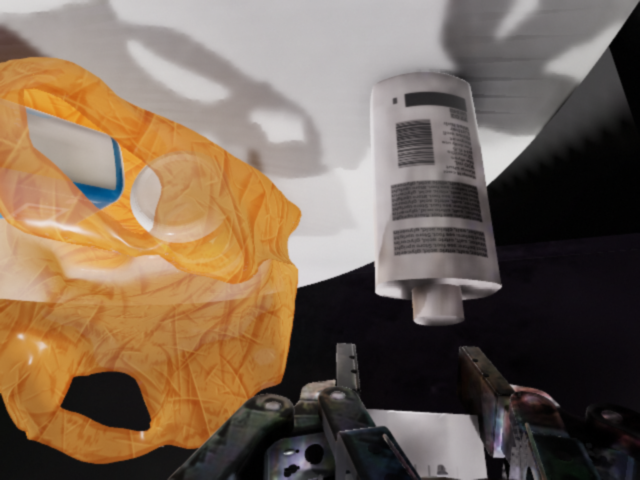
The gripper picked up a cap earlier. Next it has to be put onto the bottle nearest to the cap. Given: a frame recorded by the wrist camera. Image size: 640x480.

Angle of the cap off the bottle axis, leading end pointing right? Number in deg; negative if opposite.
+1
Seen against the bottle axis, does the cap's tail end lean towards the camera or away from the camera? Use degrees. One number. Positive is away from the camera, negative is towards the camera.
-2
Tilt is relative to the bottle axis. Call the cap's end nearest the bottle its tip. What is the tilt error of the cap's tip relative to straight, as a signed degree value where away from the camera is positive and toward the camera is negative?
+2°
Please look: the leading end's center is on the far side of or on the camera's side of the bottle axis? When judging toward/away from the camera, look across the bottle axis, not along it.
Far side
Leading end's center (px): (411, 412)
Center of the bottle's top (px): (438, 320)
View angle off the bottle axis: 78°
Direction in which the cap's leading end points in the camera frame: [0.05, -0.91, 0.42]
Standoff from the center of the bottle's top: 31.3 mm
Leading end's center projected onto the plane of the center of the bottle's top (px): (407, 325)
